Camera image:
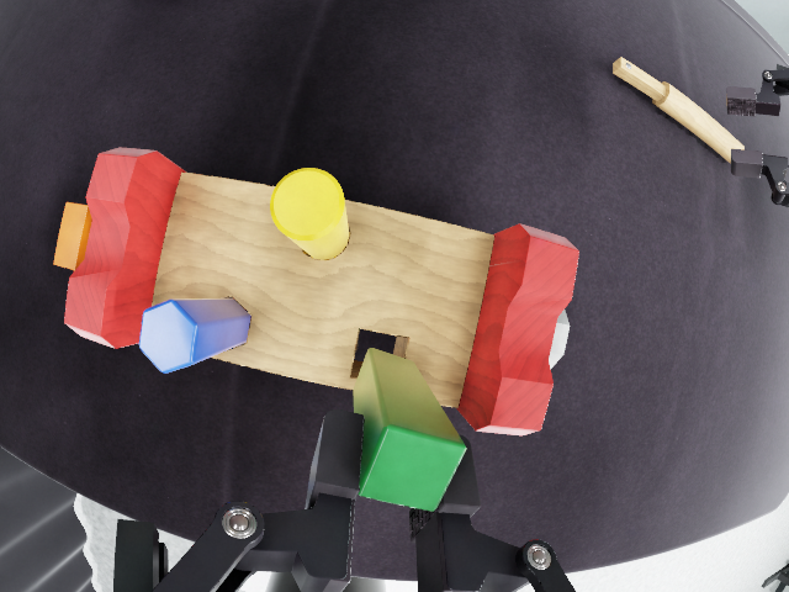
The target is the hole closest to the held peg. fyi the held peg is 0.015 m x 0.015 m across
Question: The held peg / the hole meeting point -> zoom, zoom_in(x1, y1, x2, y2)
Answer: zoom_in(300, 300, 490, 490)
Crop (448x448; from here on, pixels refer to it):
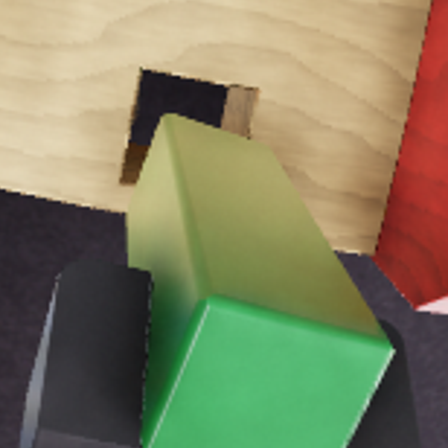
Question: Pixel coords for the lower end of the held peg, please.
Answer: [199, 181]
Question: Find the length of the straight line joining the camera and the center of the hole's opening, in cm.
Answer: 11.7 cm
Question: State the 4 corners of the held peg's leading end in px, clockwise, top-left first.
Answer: [163, 108], [274, 145], [233, 249], [123, 215]
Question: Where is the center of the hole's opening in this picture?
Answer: [188, 136]
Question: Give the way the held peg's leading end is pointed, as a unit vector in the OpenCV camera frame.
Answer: [-0.11, -0.10, 0.99]
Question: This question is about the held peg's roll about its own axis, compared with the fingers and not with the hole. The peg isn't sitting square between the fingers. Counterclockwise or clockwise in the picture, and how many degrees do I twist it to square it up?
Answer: Counterclockwise, 5°
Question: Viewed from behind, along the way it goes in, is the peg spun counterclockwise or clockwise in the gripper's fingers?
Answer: clockwise
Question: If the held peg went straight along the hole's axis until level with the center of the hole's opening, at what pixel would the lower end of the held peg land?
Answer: [196, 172]
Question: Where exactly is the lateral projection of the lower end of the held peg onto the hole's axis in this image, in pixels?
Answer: [191, 144]
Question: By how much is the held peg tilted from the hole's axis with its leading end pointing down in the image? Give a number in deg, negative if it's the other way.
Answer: -5
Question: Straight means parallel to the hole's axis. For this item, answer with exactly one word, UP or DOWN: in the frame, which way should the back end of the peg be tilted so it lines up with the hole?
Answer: UP
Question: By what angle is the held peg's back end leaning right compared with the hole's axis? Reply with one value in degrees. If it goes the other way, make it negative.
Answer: 1
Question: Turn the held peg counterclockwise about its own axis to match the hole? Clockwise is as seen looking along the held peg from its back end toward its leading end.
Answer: yes
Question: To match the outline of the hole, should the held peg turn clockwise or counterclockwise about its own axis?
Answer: counterclockwise
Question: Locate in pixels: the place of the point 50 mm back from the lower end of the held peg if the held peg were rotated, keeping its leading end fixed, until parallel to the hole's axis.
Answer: [248, 333]
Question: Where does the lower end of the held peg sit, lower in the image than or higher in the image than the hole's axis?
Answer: lower
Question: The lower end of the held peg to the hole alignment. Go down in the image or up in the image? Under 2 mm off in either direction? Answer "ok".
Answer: up
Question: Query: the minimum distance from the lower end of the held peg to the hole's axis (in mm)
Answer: 4.9 mm
